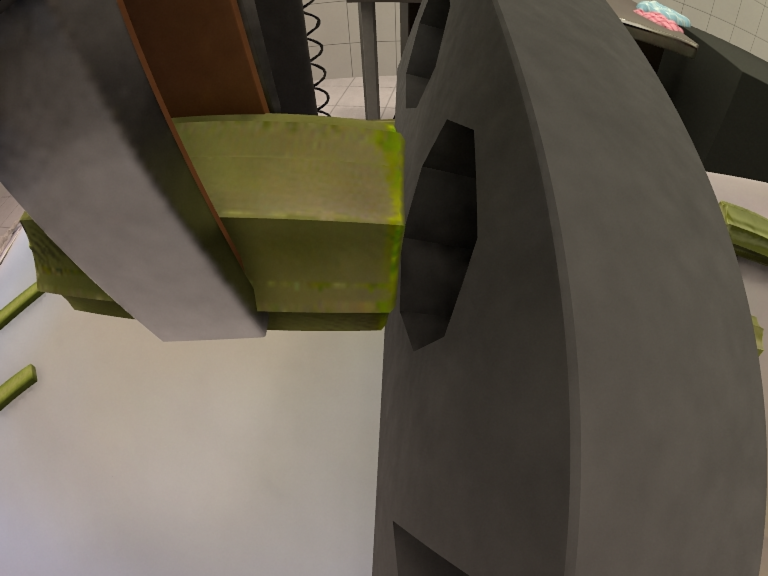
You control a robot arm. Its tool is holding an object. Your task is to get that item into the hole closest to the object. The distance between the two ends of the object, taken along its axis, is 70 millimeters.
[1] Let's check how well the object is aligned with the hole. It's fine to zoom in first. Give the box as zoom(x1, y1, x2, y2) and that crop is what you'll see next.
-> zoom(180, 0, 600, 420)
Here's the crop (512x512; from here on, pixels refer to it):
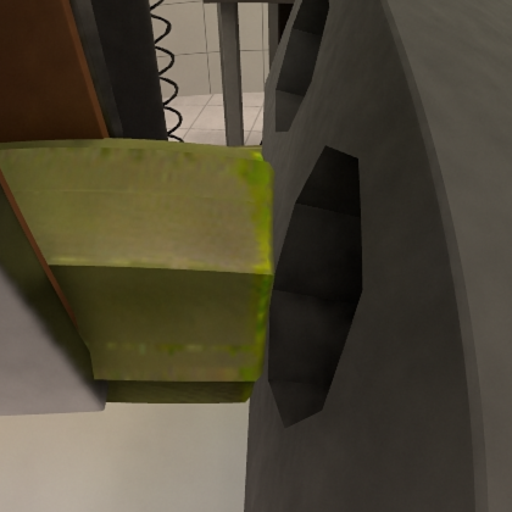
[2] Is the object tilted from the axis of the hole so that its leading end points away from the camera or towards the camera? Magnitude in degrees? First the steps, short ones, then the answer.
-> If it were straight, the object would be seen about 79° from end-on
It's seen about 84° from end-on
Its back end leans 84 - 79 = 5° away from the camera, so its leading end points towards the camera
Answer: towards, 5°
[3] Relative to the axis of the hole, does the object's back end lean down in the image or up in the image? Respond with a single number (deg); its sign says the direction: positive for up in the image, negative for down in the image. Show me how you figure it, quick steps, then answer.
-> Leading end at (258, 275)
30 mm back along its center line: (68, 266)
If it were straight, that would be at (66, 246)
The difference has a component of 19.5 px down in the image
At about 6.44 px/mm, that's 19.5 / 6.44 = 3.0 mm
Its back end leans asin(3.0 / 30) = 6° that way, so its leading end points up in the image
Answer: -6
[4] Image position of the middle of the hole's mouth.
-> (304, 283)
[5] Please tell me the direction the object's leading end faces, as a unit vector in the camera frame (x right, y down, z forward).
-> [0.99, 0.05, 0.10]
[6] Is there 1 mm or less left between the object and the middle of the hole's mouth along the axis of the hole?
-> no
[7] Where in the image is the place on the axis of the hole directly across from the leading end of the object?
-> (258, 275)
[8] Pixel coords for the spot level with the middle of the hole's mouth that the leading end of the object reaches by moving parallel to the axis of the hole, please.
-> (305, 283)
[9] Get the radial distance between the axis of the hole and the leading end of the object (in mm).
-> 0.1 mm
